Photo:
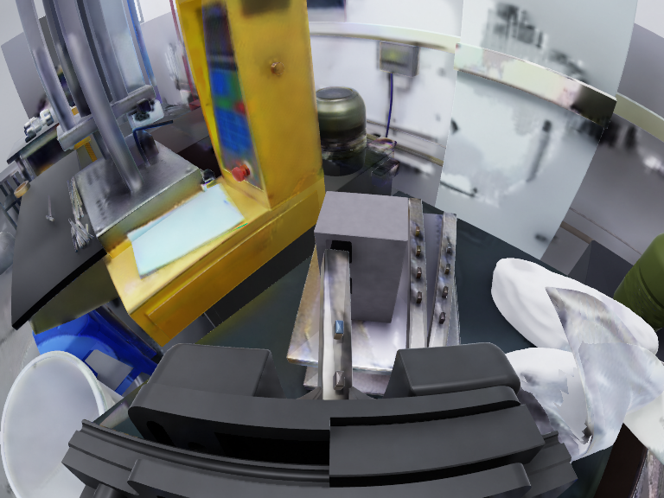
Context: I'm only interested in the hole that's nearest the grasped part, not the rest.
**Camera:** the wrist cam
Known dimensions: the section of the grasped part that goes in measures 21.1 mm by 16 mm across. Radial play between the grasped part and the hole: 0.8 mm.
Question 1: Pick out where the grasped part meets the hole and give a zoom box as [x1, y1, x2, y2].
[260, 210, 400, 350]
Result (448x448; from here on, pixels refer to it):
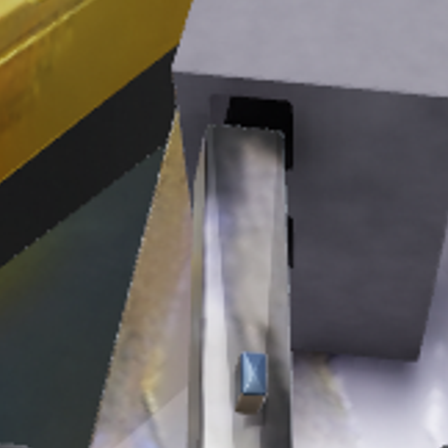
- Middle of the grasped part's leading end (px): (237, 156)
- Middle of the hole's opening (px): (252, 133)
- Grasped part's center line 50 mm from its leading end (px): (237, 371)
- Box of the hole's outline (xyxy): [208, 93, 293, 171]
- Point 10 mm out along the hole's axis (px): (244, 169)
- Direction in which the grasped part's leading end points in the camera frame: [0.00, -0.76, 0.64]
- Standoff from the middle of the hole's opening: 6.4 mm
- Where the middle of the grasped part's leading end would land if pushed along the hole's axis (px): (242, 133)
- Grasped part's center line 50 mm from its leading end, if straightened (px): (189, 364)
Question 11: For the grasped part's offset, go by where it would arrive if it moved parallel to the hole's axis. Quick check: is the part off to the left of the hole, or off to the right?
It's off to the left.
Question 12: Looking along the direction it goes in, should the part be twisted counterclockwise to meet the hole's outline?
Yes.
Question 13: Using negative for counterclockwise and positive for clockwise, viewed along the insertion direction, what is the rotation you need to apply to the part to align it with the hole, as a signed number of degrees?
-11°
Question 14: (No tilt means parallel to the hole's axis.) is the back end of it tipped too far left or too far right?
right
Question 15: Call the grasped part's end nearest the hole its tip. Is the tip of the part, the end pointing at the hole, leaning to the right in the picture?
No
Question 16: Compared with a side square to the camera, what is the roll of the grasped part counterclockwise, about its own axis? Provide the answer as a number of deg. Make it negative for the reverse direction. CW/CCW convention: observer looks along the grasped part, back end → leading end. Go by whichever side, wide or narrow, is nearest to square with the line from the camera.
-9
